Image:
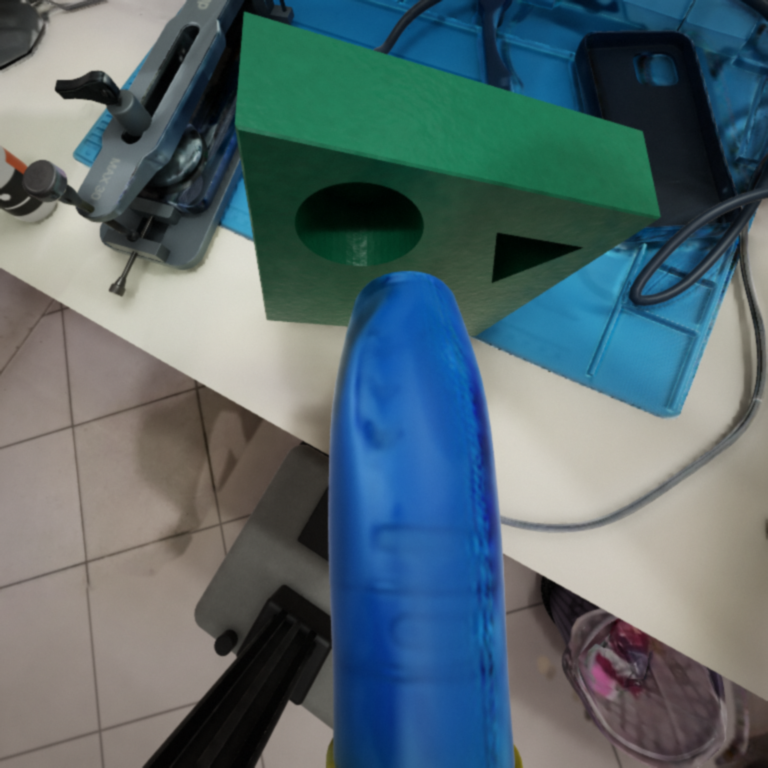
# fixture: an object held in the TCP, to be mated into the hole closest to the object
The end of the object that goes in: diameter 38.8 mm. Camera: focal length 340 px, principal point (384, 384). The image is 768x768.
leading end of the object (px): (404, 299)
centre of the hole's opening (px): (360, 231)
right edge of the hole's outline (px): (423, 230)
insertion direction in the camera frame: [-0.02, -0.98, 0.20]
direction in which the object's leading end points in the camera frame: [-0.01, -0.93, 0.37]
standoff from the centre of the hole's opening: 22.3 mm
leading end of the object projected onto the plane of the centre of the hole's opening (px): (401, 234)
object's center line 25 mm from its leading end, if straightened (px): (406, 379)
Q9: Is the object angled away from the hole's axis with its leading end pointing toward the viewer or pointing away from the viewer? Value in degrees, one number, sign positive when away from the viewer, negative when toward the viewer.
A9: 10
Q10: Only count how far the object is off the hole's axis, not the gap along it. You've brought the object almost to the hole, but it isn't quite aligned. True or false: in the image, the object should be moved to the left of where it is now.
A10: True
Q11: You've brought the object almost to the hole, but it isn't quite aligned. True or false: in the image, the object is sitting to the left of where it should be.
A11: False
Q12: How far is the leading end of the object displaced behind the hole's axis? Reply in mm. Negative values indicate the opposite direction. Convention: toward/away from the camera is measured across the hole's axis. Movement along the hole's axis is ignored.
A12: 1.8
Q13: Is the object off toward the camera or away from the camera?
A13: away from the camera
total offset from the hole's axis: 13.3 mm
